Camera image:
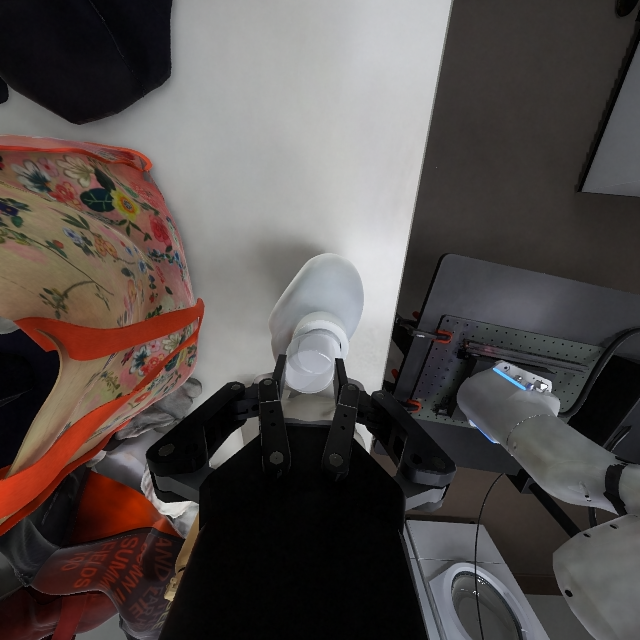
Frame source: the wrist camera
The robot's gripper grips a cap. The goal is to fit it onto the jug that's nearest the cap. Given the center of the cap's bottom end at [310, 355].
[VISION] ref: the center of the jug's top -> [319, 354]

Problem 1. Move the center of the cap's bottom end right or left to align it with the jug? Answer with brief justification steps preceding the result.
Leading end at [310, 355], jug at [319, 354]
Gap along the axis ≈ 3.3 mm
Pushed straight on, it lands at [310, 354]
Its miss has a component of 8.4 px left
Scale that way ≈ 1.08 px/mm
Offset = 8.4 / 1.08 = 7.8 mm
Answer: Right
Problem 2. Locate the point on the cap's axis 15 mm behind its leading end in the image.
[310, 364]
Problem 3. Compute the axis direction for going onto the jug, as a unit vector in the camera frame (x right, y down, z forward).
[0.00, -0.32, 0.95]
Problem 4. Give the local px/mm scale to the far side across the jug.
1.0
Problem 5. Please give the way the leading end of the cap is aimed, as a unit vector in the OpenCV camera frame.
[-0.01, -0.39, 0.92]
